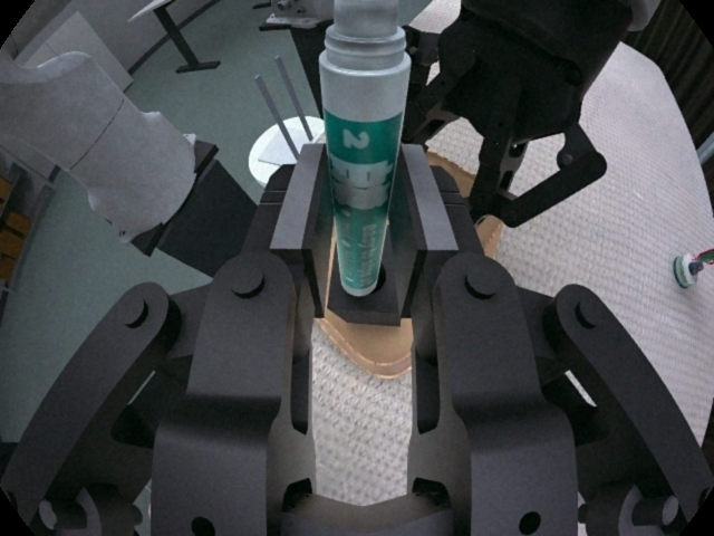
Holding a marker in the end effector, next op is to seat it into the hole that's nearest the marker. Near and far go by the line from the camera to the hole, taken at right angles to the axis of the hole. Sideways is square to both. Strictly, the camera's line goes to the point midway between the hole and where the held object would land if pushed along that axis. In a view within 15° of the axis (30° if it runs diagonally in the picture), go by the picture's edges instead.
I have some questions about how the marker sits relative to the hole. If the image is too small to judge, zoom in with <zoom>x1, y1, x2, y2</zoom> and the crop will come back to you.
<zoom>260, 210, 410, 360</zoom>
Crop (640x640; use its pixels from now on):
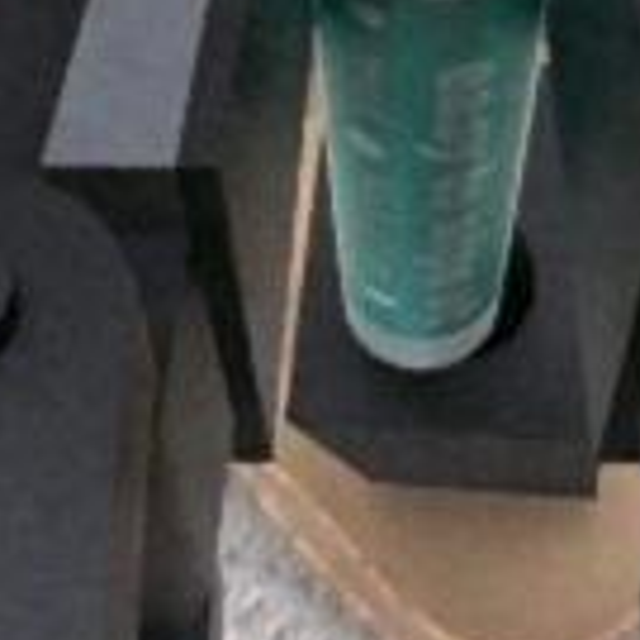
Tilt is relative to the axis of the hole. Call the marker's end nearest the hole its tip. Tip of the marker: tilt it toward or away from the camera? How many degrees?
Away, 2°
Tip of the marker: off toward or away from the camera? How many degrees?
Toward, 2°
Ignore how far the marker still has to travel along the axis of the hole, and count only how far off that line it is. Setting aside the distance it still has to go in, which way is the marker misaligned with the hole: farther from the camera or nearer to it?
Nearer
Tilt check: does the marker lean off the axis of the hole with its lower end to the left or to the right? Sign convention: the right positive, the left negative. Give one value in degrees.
-10
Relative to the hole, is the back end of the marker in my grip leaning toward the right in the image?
Yes
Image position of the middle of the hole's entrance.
(456, 282)
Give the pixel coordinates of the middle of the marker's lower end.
(421, 297)
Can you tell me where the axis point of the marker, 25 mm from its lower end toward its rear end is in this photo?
(424, 193)
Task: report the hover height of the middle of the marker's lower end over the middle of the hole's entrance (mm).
5
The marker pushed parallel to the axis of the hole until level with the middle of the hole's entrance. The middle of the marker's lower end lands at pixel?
(427, 309)
